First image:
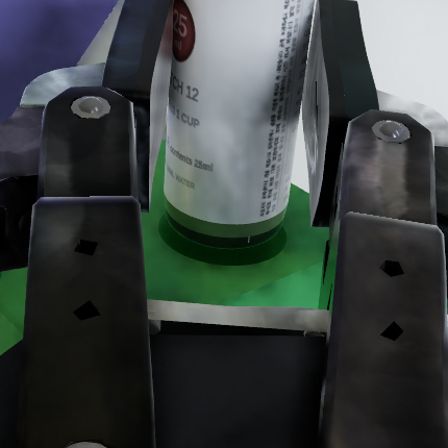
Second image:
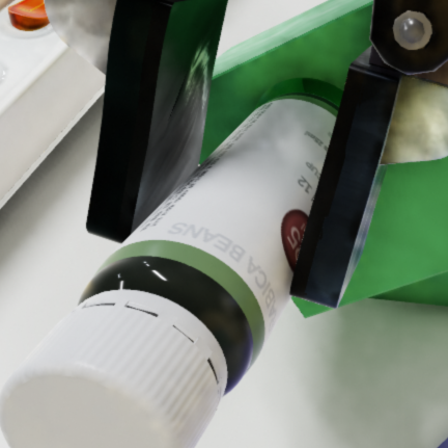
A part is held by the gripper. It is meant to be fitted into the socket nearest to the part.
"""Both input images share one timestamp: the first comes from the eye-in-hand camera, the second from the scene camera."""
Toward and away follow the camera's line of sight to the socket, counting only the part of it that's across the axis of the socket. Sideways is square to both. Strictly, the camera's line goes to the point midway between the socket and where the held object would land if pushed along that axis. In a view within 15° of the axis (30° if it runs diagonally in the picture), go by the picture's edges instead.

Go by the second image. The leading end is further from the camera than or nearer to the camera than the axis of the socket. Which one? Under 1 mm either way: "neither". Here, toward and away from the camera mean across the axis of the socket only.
neither

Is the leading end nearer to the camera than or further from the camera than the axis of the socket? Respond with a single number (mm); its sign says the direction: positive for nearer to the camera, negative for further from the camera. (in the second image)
-1

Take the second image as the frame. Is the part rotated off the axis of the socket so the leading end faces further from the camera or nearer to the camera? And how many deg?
Further, 2 deg

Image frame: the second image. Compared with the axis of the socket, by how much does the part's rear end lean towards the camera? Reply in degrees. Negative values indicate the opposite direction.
2

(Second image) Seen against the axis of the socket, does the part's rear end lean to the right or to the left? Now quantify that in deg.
0 deg
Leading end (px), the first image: (223, 222)
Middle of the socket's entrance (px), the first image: (222, 230)
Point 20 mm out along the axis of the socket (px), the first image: (233, 138)
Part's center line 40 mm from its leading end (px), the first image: (241, 26)
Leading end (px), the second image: (309, 142)
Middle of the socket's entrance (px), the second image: (312, 136)
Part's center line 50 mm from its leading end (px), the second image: (201, 286)
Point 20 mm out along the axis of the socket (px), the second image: (275, 183)
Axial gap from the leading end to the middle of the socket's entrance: 2 mm
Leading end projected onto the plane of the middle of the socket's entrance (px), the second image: (311, 138)
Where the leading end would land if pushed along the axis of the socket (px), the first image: (222, 229)

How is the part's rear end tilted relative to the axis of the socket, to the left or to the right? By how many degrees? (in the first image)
Left, 1 deg
